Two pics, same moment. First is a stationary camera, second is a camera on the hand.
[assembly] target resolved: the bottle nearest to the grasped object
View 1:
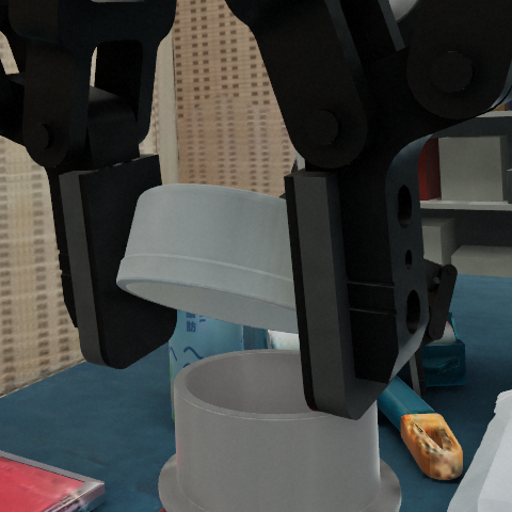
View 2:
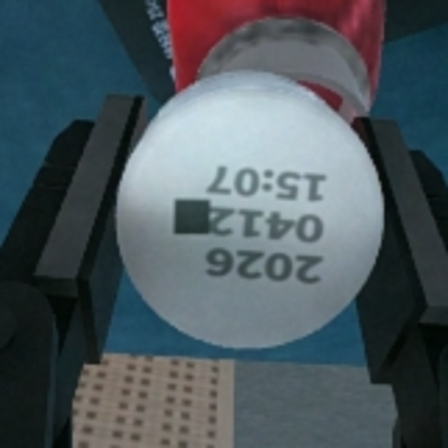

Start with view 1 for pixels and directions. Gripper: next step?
Tilt the grasped object's rear end 12.5 degrees left and 21.4 degrees toward the camera, pivoting on its leading end. Move the grasped object 7.5 mm right and 3.9 mm toward the camera. Then slide it straight on.
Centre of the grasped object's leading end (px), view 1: (226, 309)
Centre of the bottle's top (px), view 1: (272, 378)
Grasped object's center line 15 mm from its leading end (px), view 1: (241, 227)
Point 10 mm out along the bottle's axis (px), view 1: (270, 319)
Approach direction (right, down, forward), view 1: [0.04, 1.00, -0.03]
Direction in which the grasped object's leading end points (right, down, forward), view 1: [-0.21, 0.91, -0.36]
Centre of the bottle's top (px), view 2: (288, 145)
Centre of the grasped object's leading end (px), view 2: (246, 182)
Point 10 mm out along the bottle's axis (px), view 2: (292, 180)
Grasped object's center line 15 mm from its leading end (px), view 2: (250, 215)
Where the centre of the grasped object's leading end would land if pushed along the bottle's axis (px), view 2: (246, 144)
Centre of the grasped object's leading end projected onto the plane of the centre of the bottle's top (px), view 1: (229, 371)
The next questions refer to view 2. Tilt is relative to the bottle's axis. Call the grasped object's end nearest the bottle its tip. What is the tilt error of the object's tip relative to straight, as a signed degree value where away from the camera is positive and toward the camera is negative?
+24.3°
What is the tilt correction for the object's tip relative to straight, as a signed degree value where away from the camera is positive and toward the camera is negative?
-24.3°
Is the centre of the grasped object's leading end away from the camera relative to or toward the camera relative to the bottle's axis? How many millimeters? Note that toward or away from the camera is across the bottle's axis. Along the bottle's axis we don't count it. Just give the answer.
Toward, 0.9 mm
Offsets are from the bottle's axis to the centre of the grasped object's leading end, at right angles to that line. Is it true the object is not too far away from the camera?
Yes
